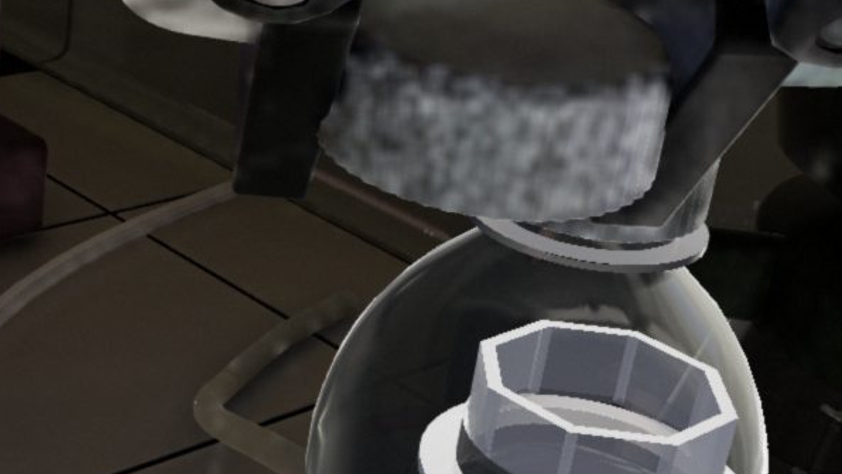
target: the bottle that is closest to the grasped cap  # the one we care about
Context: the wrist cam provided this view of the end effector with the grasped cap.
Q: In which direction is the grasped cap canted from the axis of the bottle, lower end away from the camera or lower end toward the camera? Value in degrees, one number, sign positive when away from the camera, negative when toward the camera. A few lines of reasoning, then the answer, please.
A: Lower end at (481, 146)
10 mm back along its center line: (501, 38)
If it were straight, that would be at (501, 36)
The difference has a component of 2.0 px toward the camera
At about 3.37 px/mm, that's 2.0 / 3.37 = 0.6 mm
Its top leans asin(0.6 / 10) = 3° that way, so its lower end points away from the camera
Final answer: 3
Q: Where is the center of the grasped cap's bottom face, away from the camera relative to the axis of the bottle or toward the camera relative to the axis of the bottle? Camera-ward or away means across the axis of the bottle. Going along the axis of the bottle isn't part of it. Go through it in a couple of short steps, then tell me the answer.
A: Lower end at (481, 146), bottle at (605, 377)
Gap along the axis ≈ 22.1 mm
Pushed straight on, it lands at (441, 367)
Its miss has a component of 23.3 px toward the camera
Scale that way ≈ 4.77 px/mm
Offset = 23.3 / 4.77 = 4.9 mm
Final answer: Toward
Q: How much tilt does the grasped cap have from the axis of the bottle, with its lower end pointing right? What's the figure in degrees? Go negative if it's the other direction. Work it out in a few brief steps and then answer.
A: Lower end at (481, 146)
10 mm back along its center line: (501, 38)
If it were straight, that would be at (501, 36)
The difference has a component of 0.8 px right
At about 11.87 px/mm, that's 0.8 / 11.87 = 0.1 mm
Its top leans asin(0.1 / 10) = 1° that way, so its lower end points left
Final answer: -1
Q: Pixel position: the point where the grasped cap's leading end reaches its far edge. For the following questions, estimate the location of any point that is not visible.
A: (501, 87)
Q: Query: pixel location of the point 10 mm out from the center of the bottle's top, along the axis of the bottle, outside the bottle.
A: (627, 282)
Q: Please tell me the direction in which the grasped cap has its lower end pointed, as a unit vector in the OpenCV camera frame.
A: [-0.08, 0.87, 0.49]
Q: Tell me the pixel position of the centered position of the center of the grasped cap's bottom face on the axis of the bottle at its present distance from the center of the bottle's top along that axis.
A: (656, 159)
